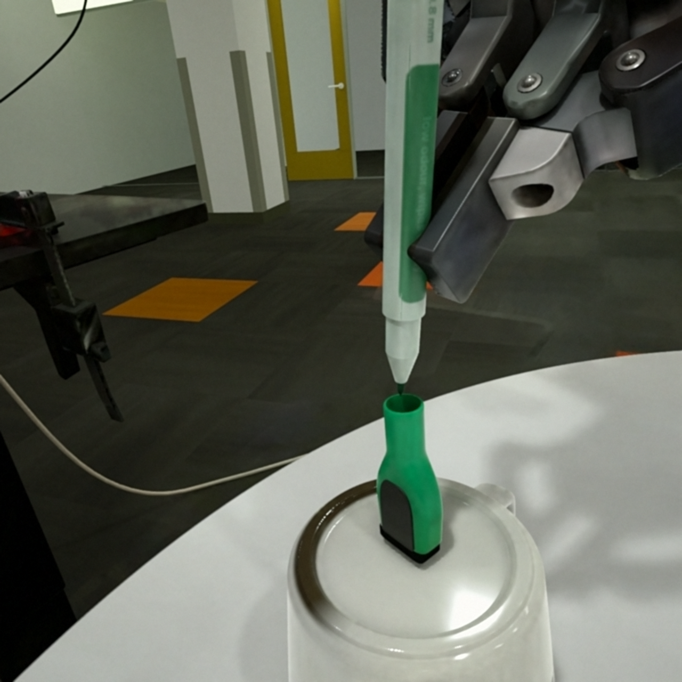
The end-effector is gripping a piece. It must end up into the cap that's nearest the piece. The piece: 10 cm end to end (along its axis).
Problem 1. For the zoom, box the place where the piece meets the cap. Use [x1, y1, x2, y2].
[350, 310, 490, 450]
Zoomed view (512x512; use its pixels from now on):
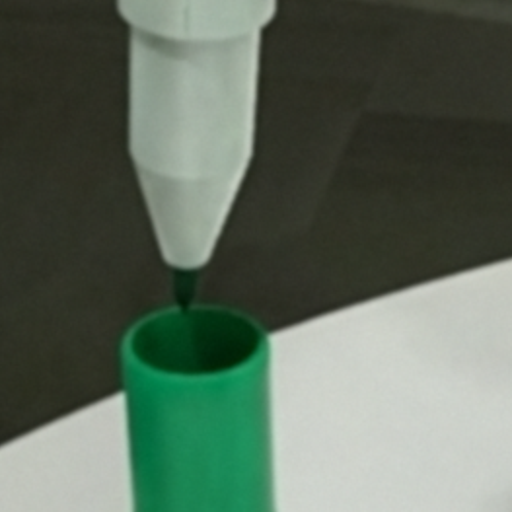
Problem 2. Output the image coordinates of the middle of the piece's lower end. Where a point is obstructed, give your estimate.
(183, 315)
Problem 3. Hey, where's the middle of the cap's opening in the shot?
(195, 341)
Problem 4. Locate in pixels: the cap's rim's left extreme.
(130, 343)
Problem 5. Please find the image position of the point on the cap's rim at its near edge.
(197, 375)
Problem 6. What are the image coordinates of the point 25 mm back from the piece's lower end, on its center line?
(195, 5)
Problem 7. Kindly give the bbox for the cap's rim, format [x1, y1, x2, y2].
[131, 308, 259, 374]
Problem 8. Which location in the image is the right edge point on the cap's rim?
(260, 338)
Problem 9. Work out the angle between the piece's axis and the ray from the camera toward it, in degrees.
55°
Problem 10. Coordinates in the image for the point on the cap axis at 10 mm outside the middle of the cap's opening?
(188, 218)
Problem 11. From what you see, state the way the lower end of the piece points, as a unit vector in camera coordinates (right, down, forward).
[0.02, 0.87, 0.49]
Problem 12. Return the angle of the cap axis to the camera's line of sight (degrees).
59°
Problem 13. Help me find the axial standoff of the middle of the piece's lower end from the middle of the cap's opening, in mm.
1.9 mm
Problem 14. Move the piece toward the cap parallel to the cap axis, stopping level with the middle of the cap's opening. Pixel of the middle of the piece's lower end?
(184, 337)
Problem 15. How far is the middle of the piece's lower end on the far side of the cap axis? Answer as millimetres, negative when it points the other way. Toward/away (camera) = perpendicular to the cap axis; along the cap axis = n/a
0.5
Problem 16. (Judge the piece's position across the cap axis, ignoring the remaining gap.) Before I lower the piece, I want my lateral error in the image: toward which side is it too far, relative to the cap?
The left.
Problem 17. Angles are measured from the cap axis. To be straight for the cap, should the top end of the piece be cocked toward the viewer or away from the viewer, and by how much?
Away from the viewer, 5°
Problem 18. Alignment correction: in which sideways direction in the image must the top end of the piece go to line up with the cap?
Left
